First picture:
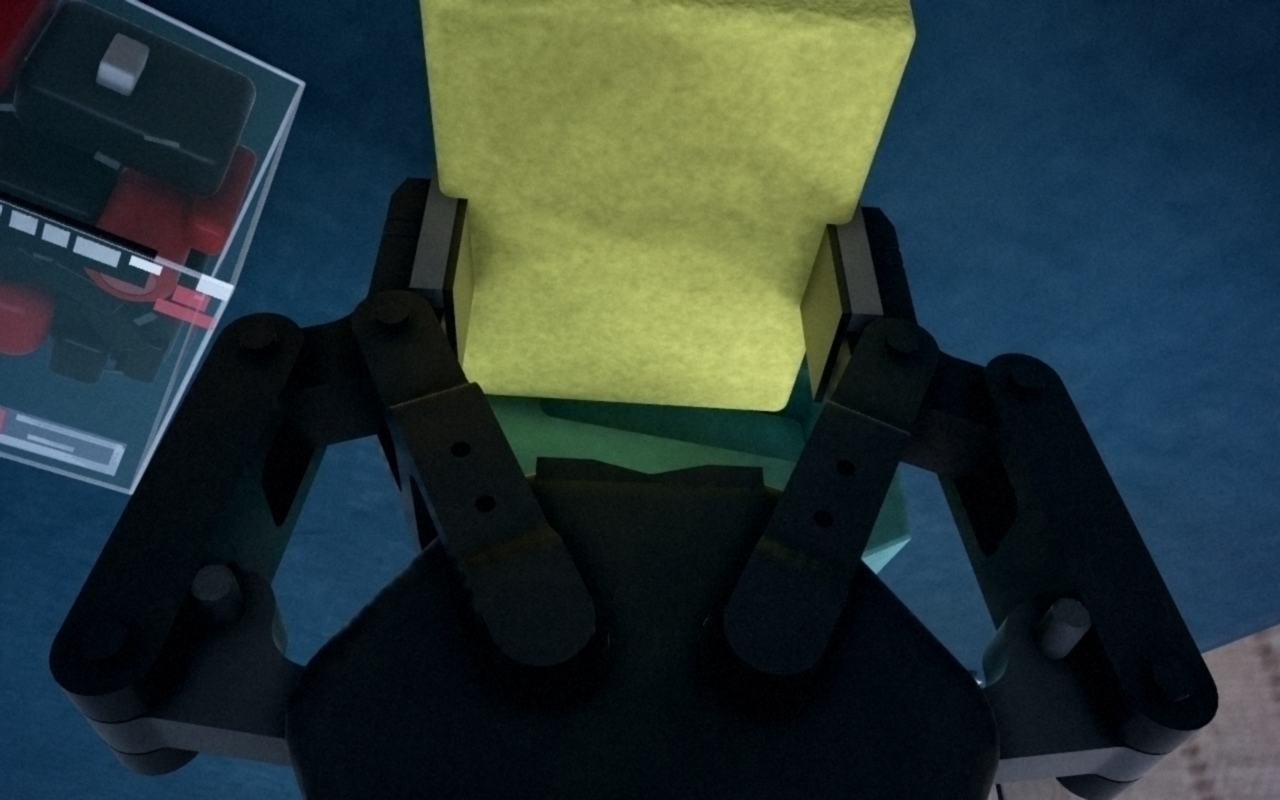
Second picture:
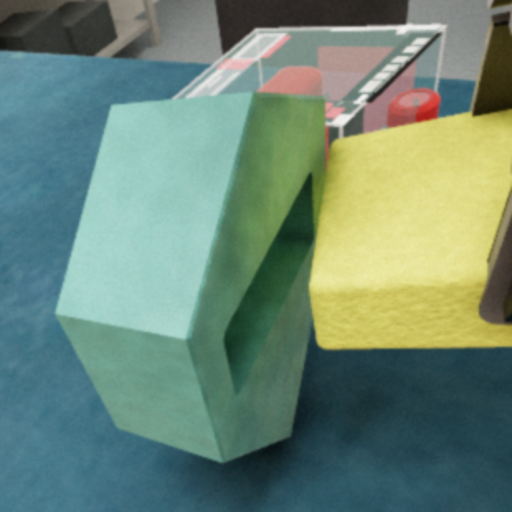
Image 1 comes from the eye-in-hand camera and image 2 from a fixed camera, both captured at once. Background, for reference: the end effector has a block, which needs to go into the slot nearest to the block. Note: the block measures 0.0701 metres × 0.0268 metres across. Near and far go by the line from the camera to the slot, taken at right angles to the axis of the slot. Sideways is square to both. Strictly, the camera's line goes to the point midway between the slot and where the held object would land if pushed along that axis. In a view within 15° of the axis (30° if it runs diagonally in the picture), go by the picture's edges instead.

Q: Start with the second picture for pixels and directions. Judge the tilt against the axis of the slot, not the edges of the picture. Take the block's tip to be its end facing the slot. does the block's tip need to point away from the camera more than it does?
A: yes
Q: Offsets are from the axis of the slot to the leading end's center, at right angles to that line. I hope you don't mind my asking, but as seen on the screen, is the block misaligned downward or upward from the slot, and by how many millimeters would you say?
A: Upward, 13.6 mm
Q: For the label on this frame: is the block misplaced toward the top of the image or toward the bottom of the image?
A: Top
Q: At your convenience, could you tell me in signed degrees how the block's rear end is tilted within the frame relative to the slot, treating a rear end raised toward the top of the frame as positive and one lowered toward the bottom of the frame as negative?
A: +11°
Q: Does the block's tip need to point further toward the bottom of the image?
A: No
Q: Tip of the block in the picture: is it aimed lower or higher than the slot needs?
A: lower
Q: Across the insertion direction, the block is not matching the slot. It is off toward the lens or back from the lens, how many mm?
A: Back from the lens, 13.6 mm.
